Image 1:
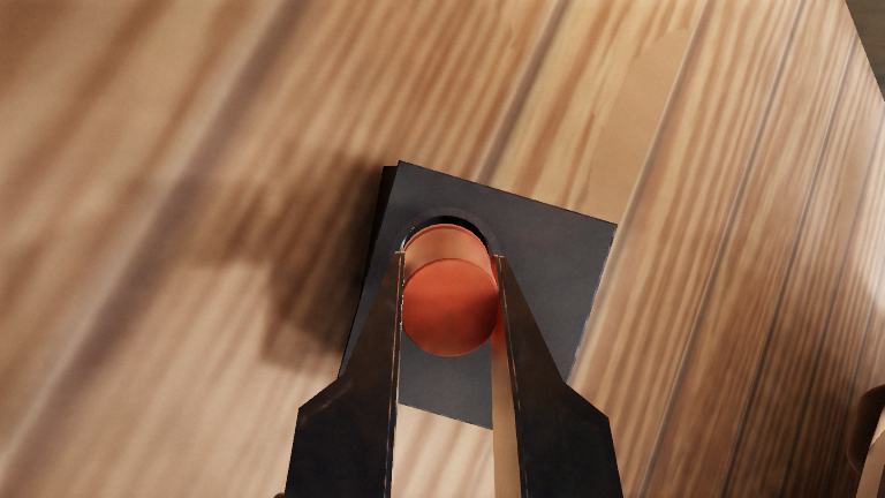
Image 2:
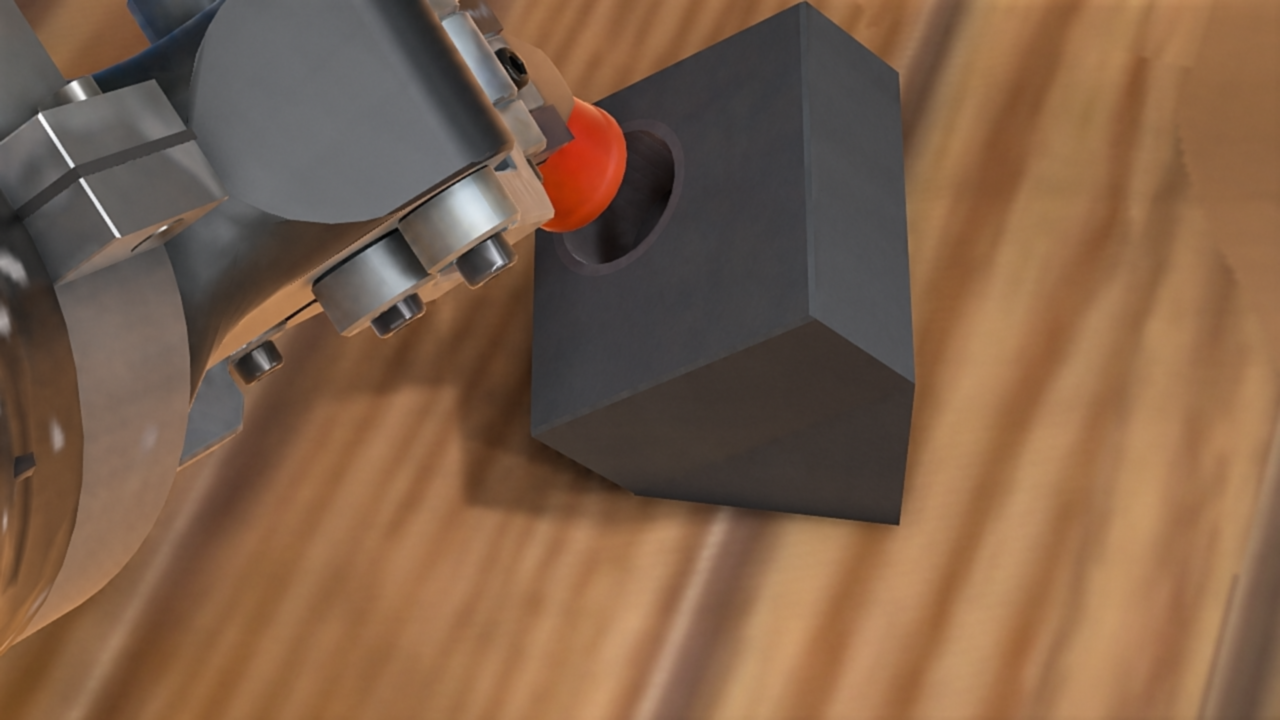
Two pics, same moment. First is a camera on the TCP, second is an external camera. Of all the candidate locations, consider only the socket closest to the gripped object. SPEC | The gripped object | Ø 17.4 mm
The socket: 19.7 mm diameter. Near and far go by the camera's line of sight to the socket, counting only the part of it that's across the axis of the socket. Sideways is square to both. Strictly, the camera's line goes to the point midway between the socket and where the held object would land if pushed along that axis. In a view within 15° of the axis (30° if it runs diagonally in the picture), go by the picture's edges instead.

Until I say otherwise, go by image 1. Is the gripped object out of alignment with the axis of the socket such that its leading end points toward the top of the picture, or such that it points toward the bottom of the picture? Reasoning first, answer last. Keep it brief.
Leading end at [444, 267]
20 mm back along its center line: [448, 301]
If it were straight, that would be at [445, 281]
The difference has a component of 20.5 px toward the bottom of the picture
At about 6.18 px/mm, that's 20.5 / 6.18 = 3.3 mm
Its rear end leans asin(3.3 / 20) = 9° that way, so its leading end points toward the top of the picture
=> up

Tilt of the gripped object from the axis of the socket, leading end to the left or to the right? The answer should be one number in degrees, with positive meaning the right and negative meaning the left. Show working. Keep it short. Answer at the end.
Leading end at [444, 267]
20 mm back along its center line: [448, 301]
If it were straight, that would be at [445, 281]
The difference has a component of 3.9 px to the right
At about 6.22 px/mm, that's 3.9 / 6.22 = 0.6 mm
Its rear end leans asin(0.6 / 20) = 2° that way, so its leading end points to the left
=> -2

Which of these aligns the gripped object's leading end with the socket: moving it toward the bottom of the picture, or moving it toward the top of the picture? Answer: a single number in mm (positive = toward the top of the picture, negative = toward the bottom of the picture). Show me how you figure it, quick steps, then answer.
Leading end at [444, 267], socket at [445, 263]
Gap along the axis ≈ 8.6 mm
Pushed straight in, it lands at [444, 263]
Its miss has a component of 0.4 px toward the top of the picture
Scale that way ≈ 4.87 px/mm
Offset = 0.4 / 4.87 = 0.1 mm
=> -0.1

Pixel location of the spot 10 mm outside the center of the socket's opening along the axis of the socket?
[446, 269]

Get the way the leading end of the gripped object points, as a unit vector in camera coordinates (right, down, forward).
[-0.03, -0.24, 0.97]

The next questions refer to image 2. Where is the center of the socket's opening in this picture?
[617, 196]

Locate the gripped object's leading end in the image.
[573, 170]

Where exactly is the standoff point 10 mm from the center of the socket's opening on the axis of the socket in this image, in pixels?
[568, 164]

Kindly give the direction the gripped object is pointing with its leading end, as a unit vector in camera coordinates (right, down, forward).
[0.57, 0.28, 0.77]

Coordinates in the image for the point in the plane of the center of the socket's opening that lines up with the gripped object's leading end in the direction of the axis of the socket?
[615, 197]

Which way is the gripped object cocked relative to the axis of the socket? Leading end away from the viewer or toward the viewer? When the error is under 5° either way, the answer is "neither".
away
